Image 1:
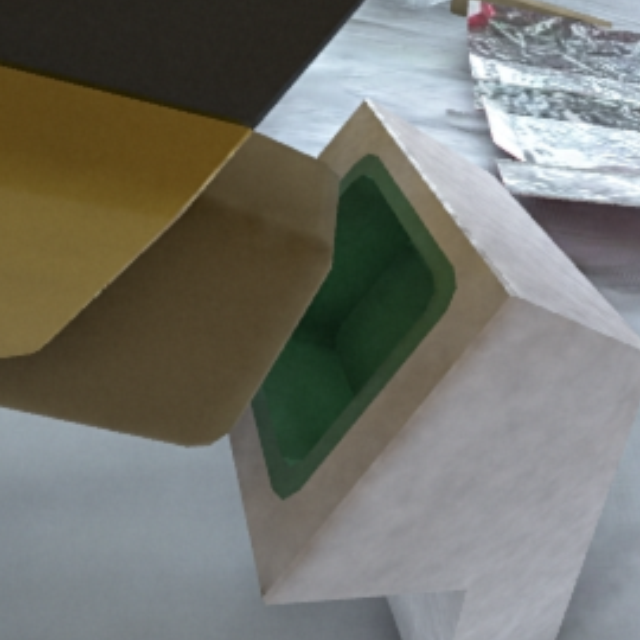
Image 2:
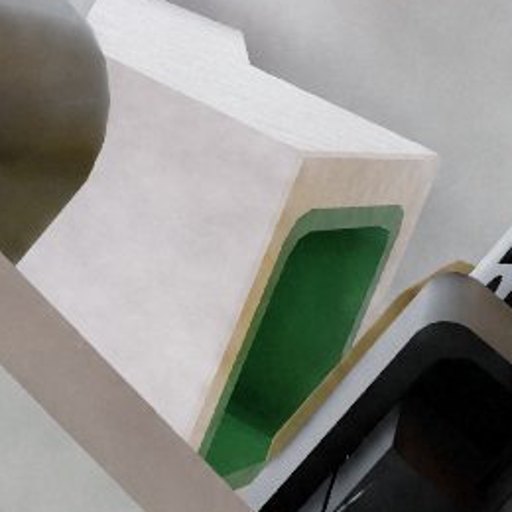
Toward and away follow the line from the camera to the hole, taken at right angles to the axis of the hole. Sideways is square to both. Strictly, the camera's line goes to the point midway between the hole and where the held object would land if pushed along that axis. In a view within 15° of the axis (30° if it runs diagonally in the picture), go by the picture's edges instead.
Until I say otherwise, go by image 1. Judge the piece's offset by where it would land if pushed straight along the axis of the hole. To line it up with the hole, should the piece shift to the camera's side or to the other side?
the other side

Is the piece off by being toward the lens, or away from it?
Toward the lens, 3.7 mm.

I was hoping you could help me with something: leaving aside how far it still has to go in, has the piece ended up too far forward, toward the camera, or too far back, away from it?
forward

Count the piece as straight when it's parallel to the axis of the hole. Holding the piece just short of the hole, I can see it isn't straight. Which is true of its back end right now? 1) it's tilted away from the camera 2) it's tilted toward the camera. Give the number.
1

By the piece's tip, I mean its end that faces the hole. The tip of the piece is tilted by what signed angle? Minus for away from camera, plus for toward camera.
+20.7°

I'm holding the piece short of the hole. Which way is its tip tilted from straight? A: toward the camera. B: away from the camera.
A
